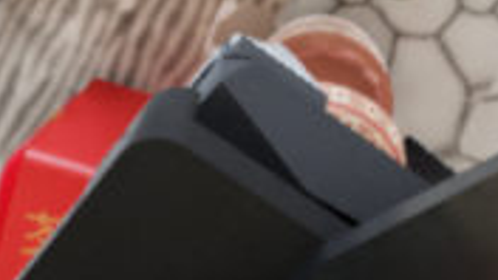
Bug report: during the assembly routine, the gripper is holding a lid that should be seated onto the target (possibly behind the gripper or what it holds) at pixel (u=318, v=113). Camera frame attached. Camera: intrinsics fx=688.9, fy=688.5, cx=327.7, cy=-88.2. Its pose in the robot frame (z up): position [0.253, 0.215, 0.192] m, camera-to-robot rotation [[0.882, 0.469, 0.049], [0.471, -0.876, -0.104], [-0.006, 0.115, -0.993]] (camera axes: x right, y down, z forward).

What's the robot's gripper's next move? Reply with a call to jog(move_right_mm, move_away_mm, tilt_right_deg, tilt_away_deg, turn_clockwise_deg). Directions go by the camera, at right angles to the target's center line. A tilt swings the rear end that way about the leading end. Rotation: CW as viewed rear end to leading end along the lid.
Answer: jog(-0.5, -1.6, 6, -15, 0)
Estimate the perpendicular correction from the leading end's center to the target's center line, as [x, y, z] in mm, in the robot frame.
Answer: [-1.1, 1.2, 0.0]
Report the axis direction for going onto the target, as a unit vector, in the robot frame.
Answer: [0.00, 0.00, -1.00]
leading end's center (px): (318, 154)
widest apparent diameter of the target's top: 133 px
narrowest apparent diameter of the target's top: 125 px
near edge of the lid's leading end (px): (319, 81)
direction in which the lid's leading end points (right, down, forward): [0.11, -0.36, 0.93]
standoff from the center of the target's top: 2.3 cm
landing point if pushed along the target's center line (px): (320, 118)
